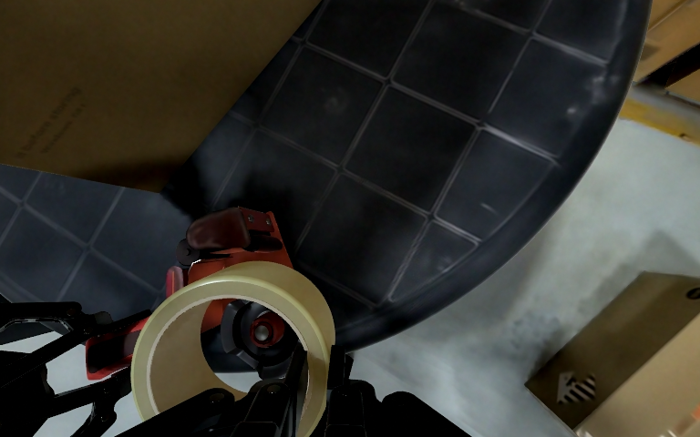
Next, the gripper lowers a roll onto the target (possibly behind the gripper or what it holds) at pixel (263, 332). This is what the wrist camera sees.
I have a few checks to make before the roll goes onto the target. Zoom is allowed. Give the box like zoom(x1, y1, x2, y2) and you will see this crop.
zoom(160, 167, 430, 437)
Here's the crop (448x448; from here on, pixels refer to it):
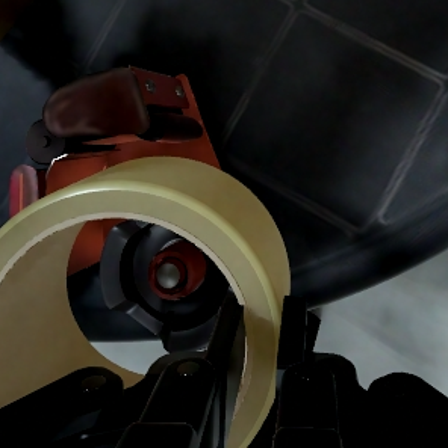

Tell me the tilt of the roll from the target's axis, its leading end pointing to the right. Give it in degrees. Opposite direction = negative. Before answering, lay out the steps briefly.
Leading end at [164, 280]
30 mm back along its center line: [138, 317]
If it were straight, that would be at [126, 307]
The difference has a component of 10.9 px to the right
At about 2.88 px/mm, that's 10.9 / 2.88 = 3.8 mm
Its rear end leans asin(3.8 / 30) = 7° that way, so its leading end points to the left
Answer: -7

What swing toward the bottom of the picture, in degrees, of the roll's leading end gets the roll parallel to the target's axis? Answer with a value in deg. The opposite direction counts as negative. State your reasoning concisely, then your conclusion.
Leading end at [164, 280]
30 mm back along its center line: [138, 317]
If it were straight, that would be at [126, 307]
The difference has a component of 9.6 px toward the bottom of the picture
At about 3.13 px/mm, that's 9.6 / 3.13 = 3.1 mm
Its rear end leans asin(3.1 / 30) = 6° that way, so its leading end points toward the top of the picture
Answer: 6

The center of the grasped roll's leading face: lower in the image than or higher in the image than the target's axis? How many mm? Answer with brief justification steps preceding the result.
Leading end at [164, 280], target at [170, 275]
Gap along the axis ≈ 31.7 mm
Pushed straight on, it lands at [193, 259]
Its miss has a component of 17.0 px toward the top of the picture
Scale that way ≈ 2.25 px/mm
Offset = 17.0 / 2.25 = 7.6 mm
Answer: higher, 7.6 mm

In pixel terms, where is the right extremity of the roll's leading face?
[289, 278]

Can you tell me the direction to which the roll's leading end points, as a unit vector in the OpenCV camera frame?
[-0.01, -0.01, 1.00]

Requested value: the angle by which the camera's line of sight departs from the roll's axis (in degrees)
27 degrees
